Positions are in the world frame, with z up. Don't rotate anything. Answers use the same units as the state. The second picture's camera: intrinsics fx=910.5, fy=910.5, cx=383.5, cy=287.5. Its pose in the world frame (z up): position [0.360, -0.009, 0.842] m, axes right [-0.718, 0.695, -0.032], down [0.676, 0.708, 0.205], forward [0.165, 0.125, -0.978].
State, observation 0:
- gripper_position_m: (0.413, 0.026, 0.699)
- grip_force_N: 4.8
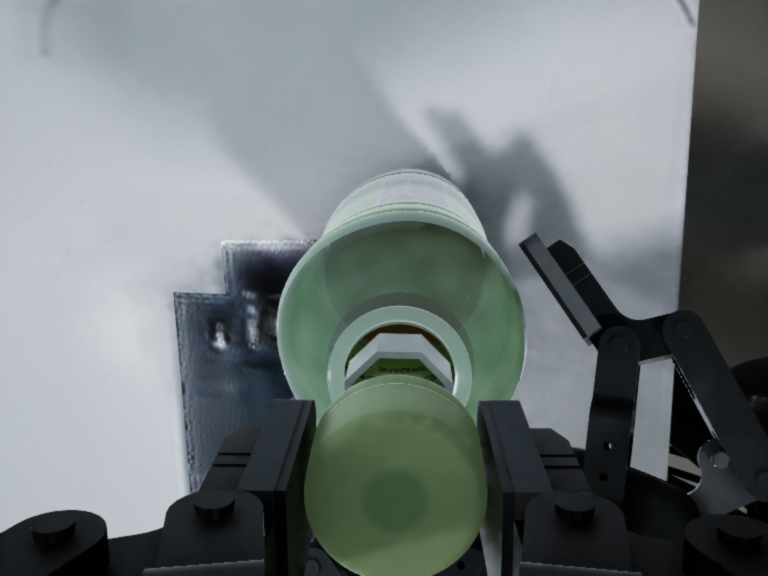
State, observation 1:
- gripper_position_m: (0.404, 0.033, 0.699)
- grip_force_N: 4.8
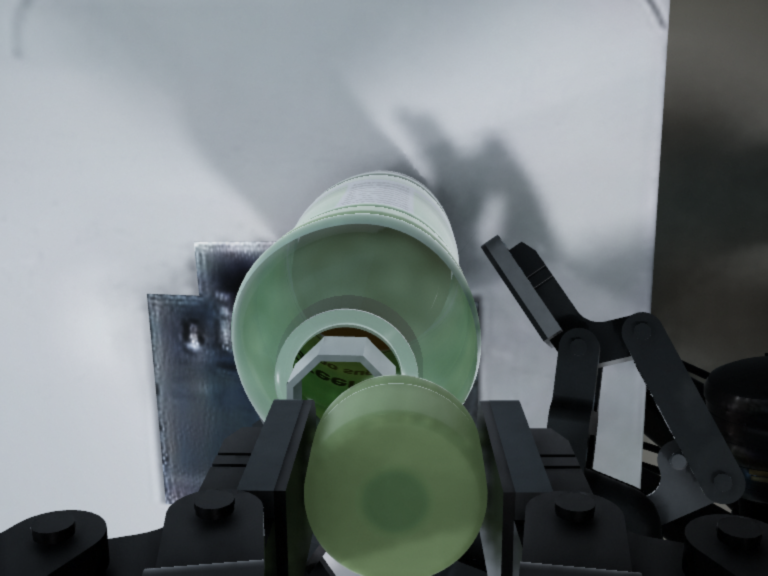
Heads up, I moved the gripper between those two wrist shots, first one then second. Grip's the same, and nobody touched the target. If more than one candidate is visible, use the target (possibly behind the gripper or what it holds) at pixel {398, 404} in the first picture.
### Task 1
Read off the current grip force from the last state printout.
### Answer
4.8 N
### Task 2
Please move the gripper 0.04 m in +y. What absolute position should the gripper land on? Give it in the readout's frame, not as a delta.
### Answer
(0.404, 0.073, 0.699)
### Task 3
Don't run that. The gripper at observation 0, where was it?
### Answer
(0.413, 0.026, 0.699)
